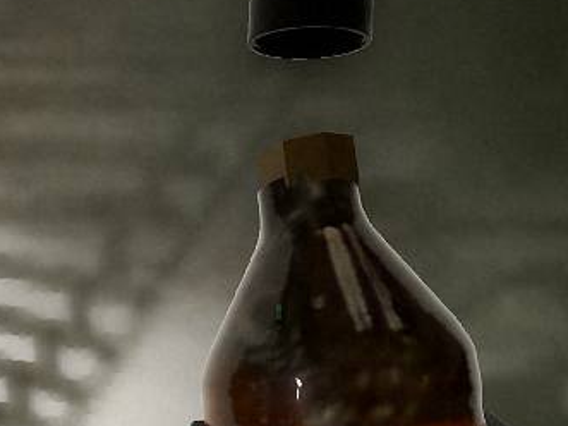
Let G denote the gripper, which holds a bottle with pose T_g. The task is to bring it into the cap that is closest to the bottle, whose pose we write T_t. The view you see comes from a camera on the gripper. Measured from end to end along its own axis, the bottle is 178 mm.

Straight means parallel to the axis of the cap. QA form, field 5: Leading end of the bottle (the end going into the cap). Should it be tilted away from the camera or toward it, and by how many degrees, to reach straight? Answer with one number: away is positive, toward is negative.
-13°
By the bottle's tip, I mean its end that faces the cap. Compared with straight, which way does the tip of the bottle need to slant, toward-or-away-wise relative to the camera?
Toward the camera
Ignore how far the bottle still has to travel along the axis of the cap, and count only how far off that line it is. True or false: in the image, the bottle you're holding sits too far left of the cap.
False
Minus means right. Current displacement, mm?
-1 mm
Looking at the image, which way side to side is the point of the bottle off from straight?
Left
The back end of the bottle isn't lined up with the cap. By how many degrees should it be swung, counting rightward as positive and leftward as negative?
-11°
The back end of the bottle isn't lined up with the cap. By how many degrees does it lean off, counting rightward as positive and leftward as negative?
+11°
